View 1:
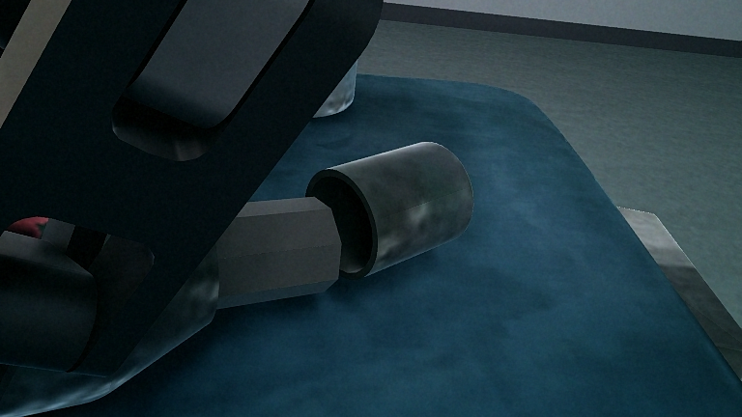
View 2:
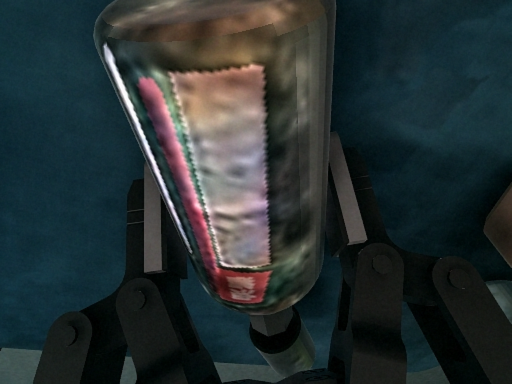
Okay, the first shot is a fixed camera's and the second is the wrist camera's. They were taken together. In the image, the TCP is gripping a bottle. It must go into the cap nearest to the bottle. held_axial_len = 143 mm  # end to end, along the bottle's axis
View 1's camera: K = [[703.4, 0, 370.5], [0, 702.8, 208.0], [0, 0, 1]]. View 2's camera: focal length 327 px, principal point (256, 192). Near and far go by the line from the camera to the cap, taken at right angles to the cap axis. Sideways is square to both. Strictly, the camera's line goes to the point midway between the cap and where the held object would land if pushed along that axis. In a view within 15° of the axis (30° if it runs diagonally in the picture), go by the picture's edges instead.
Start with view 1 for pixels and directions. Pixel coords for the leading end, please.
(319, 244)

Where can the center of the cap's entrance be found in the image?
(339, 225)

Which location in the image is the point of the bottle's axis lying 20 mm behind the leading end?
(238, 254)

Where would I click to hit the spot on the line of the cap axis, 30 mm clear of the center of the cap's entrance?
(228, 263)

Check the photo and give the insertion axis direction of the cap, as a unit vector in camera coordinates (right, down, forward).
[0.75, -0.25, 0.61]

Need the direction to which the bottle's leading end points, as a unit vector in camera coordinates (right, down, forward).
[0.86, -0.08, 0.50]

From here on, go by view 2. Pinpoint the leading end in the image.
(270, 314)

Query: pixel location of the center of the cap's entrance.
(274, 325)

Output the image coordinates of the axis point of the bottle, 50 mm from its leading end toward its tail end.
(260, 256)

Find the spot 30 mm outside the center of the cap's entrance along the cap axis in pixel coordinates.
(254, 294)

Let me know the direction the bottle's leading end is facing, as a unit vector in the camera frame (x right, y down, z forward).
[0.11, 0.71, 0.69]

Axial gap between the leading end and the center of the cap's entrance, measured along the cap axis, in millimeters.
6 mm

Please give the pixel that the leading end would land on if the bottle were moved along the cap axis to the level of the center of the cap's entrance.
(273, 319)

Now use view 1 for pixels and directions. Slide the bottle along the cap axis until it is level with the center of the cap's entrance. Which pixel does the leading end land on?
(337, 237)

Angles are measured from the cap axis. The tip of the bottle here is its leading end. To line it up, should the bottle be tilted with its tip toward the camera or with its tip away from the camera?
Tilt it 7.0° with its tip away from the camera.

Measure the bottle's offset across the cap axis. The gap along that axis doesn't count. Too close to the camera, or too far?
Too far.

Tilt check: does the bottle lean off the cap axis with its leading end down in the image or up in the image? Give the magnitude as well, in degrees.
down, 11.5°

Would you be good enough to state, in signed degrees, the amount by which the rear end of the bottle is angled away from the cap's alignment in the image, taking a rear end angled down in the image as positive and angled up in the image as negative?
-11.5°

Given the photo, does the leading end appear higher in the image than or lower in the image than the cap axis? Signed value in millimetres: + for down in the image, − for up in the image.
3

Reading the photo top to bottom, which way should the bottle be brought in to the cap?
Toward the top
